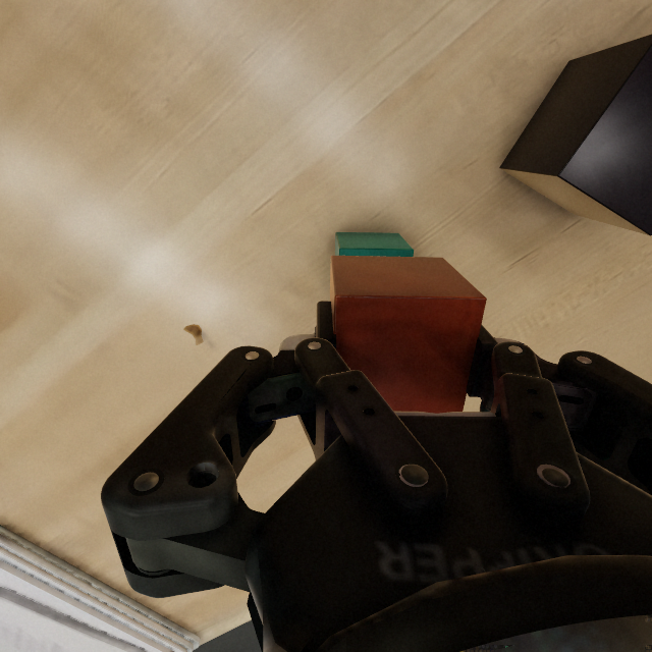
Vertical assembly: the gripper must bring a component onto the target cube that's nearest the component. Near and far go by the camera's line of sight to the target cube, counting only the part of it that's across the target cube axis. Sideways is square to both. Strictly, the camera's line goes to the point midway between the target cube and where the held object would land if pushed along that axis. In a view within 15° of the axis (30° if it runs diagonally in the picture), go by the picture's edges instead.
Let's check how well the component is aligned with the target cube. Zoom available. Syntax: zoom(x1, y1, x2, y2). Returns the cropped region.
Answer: zoom(260, 160, 520, 420)
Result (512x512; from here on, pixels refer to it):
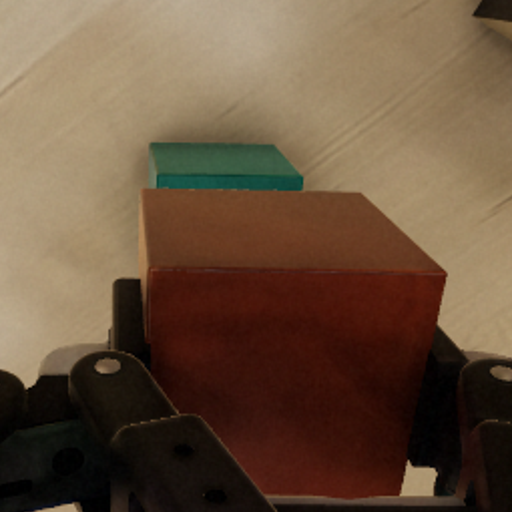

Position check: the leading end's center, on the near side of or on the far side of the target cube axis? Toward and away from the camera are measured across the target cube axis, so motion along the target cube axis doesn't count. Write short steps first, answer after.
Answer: Leading end at (242, 292), target cube at (226, 245)
Gap along the axis ≈ 58.9 mm
Pushed straight on, it lands at (212, 217)
Its miss has a component of 31.5 px to the near side
Scale that way ≈ 3.04 px/mm
Offset = 31.5 / 3.04 = 10.4 mm
=> near side

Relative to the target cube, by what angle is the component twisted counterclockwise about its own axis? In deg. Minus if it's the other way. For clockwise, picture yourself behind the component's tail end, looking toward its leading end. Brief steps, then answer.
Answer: Across its leading end, its midline runs from (137, 291) to (346, 293)
Matched to the target cube, that would run from (137, 290) to (346, 294)
So it's rolled about 0°
=> 0

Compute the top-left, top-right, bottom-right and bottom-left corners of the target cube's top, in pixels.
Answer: (157, 173), (306, 176), (289, 311), (152, 309)

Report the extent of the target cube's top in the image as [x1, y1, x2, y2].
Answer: [152, 173, 306, 311]

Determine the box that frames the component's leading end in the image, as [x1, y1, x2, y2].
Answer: [134, 187, 362, 385]

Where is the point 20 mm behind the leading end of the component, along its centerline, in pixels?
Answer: (255, 329)

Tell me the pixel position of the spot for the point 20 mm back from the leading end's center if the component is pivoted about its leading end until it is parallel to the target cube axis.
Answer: (256, 329)
